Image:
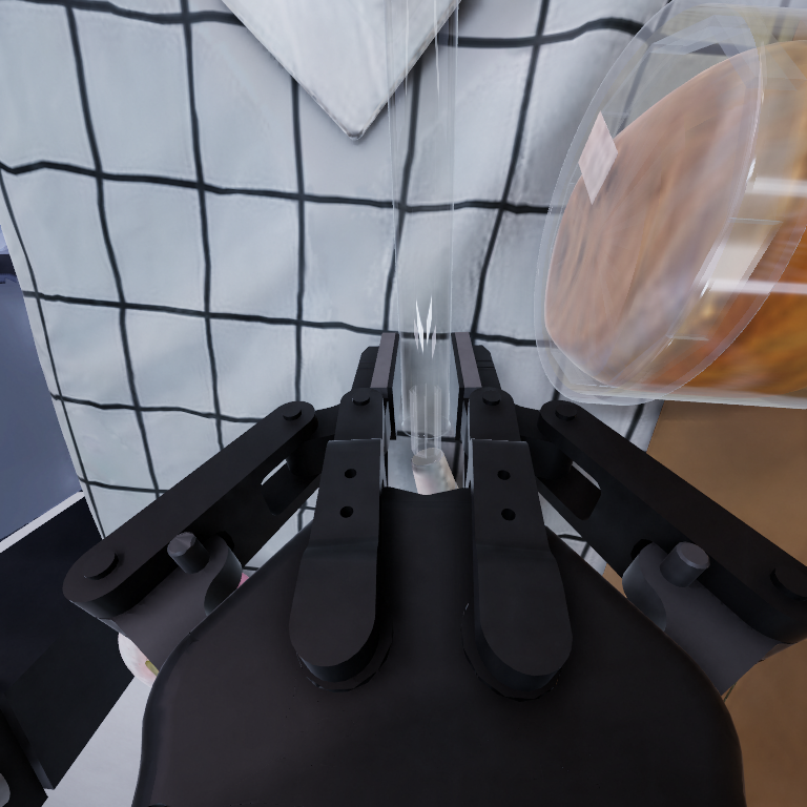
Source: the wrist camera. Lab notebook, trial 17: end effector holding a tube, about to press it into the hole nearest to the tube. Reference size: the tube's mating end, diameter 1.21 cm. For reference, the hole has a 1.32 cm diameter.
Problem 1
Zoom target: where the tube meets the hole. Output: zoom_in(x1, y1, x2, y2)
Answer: zoom_in(370, 350, 500, 480)
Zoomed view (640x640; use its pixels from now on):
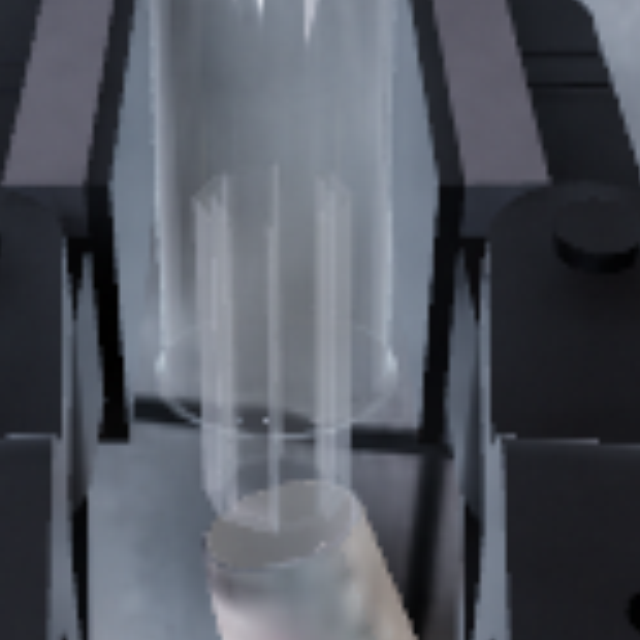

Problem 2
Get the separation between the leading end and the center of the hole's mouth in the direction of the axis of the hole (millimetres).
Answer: 2 mm

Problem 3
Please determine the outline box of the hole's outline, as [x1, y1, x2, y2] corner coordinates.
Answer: [208, 482, 351, 566]

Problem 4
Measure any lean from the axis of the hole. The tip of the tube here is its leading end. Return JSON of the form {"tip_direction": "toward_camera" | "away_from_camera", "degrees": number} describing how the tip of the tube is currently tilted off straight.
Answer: {"tip_direction": "away_from_camera", "degrees": 8}

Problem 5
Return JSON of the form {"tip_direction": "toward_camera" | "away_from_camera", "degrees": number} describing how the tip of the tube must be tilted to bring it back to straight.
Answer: {"tip_direction": "toward_camera", "degrees": 8}

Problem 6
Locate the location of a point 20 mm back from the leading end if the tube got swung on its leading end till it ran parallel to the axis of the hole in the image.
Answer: x=213, y=292

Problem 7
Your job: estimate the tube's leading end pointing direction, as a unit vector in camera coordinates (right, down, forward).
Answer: [0.04, 0.88, 0.46]

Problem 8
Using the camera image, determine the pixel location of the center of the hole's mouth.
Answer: x=279, y=523

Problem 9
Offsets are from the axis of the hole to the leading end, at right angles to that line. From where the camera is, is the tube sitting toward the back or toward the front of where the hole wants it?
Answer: back

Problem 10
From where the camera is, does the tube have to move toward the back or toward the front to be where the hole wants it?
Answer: front

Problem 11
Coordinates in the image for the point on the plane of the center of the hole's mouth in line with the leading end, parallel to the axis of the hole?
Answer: x=283, y=511

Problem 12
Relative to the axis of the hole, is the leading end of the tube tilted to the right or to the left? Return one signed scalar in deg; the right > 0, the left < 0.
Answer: -14

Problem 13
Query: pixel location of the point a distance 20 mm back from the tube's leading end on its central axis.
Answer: x=274, y=294

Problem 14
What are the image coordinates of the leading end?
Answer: x=277, y=490
